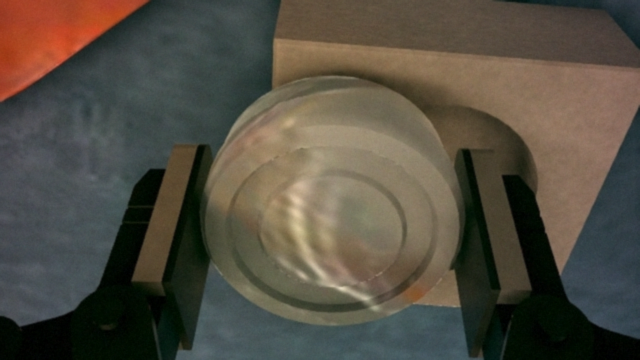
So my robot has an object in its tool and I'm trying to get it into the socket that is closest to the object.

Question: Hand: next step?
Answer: Tilt the object's back end 5° farther from the camera, pivoting on its leading end. Move the object 2.1 cm right and 1.3 cm farther from the camera. Then slide it straight in.
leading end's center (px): (332, 176)
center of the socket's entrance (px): (424, 198)
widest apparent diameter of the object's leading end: 222 px
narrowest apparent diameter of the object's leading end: 185 px
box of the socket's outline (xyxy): [314, 103, 537, 274]
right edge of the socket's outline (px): (537, 189)
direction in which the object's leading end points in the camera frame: [0.03, -0.55, 0.83]
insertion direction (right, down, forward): [0.03, -0.62, 0.79]
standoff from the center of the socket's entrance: 0.5 cm
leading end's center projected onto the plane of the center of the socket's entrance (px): (333, 163)
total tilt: 5°
